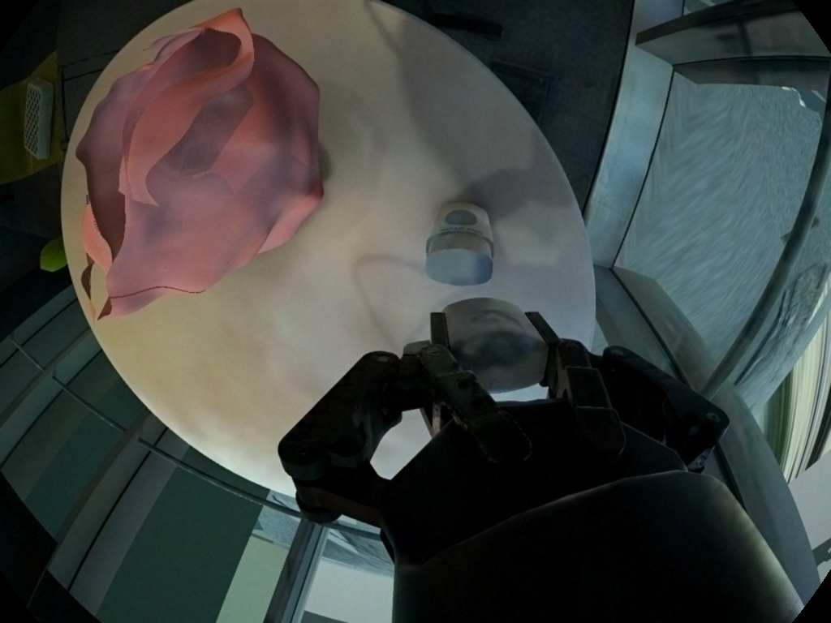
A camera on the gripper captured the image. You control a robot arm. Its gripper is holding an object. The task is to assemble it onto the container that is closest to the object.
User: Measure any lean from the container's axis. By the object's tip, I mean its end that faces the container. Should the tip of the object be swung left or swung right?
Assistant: It should be swung right.
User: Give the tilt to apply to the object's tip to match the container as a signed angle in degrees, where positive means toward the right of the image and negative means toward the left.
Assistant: +7.0°
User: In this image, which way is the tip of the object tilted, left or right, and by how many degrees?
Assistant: Left, 7.0 degrees
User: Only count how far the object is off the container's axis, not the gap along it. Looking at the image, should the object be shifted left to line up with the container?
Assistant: Yes
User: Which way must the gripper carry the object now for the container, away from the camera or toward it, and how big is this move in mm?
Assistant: Toward the camera, 15 mm.
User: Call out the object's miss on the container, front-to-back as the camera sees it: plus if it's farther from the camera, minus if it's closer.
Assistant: +15 mm
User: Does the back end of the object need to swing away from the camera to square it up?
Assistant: Yes
